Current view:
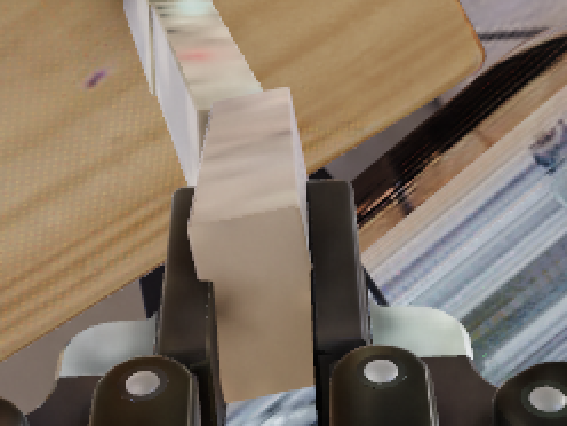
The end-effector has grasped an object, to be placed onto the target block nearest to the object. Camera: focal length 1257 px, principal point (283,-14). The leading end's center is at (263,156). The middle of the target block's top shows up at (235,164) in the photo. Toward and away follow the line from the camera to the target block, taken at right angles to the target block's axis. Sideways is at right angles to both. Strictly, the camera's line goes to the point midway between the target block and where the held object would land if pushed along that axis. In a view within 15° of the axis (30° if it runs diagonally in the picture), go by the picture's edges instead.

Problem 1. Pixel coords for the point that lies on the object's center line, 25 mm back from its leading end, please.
(263,193)
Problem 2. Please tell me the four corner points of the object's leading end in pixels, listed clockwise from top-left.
(211,101), (288,85), (314,211), (237,226)
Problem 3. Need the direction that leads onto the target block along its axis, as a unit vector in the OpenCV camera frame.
[-0.21, -0.28, 0.94]
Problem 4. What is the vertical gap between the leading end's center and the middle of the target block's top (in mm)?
10
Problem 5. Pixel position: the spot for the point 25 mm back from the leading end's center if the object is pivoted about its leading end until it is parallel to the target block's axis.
(291,215)
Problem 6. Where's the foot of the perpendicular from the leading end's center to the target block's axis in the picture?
(245,186)
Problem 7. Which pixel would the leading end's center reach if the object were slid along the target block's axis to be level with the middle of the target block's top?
(253,135)
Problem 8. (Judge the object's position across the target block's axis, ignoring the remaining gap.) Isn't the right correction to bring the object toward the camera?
No
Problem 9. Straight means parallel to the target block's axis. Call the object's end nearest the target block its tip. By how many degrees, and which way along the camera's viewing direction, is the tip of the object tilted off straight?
13.3° away from the camera
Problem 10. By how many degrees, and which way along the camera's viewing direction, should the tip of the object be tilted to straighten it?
13.3° toward the camera
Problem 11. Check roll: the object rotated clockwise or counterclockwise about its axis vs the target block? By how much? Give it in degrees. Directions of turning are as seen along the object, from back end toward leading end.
8.9° counterclockwise
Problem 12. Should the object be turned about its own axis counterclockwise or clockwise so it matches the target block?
Clockwise
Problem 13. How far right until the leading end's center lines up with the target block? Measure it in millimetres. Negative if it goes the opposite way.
-5
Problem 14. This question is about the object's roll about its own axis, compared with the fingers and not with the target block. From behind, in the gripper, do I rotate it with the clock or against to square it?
with
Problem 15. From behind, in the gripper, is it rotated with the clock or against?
against
